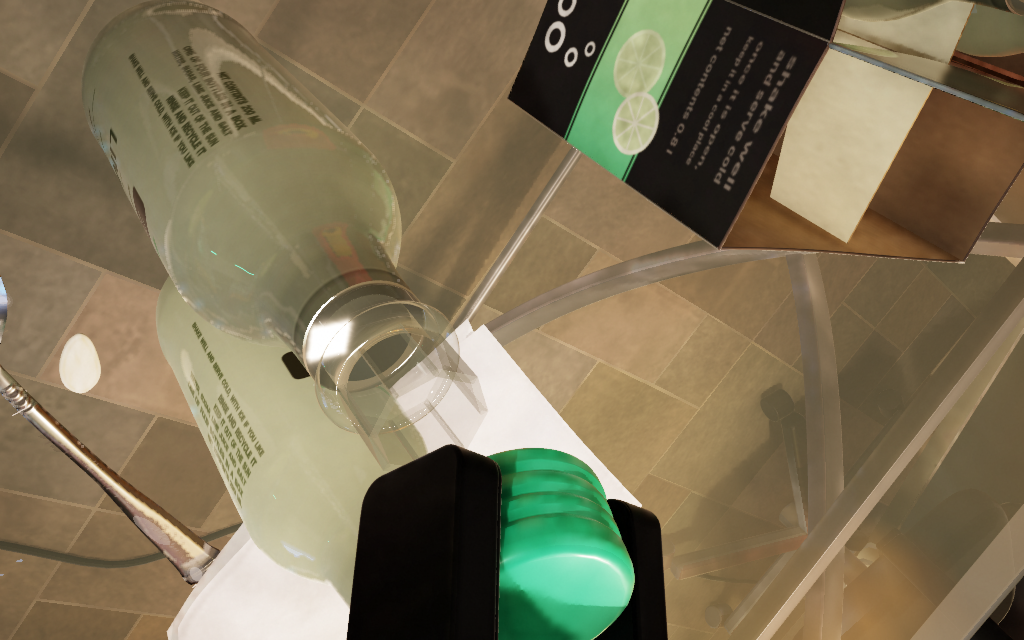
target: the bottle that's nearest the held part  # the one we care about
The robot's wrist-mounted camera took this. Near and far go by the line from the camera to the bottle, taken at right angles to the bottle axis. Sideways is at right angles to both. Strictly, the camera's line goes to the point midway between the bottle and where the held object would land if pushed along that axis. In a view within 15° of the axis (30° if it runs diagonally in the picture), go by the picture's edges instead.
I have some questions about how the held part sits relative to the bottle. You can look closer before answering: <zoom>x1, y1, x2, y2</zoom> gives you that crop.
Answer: <zoom>300, 160, 780, 640</zoom>
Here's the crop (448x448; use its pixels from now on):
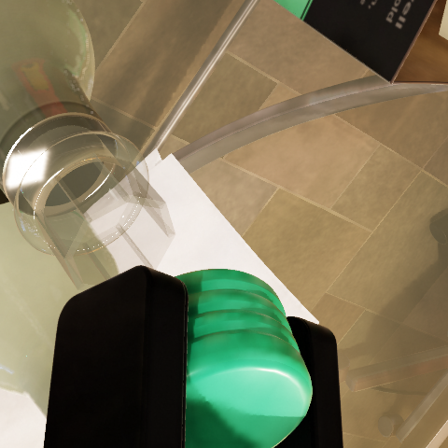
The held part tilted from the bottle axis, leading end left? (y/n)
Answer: No
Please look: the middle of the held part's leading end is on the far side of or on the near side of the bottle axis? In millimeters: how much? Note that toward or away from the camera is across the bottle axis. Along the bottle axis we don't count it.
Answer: 0.3 mm to the near side
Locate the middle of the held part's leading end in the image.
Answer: x=196, y=326
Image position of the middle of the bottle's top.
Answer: x=121, y=246
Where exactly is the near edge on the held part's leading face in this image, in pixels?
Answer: x=161, y=277
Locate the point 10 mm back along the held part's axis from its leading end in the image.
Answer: x=213, y=380
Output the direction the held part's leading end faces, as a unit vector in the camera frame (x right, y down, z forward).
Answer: [-0.23, -0.62, 0.75]
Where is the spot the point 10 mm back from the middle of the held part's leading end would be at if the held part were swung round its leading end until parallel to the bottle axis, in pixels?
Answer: x=231, y=371
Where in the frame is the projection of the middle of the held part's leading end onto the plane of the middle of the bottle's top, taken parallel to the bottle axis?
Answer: x=128, y=239
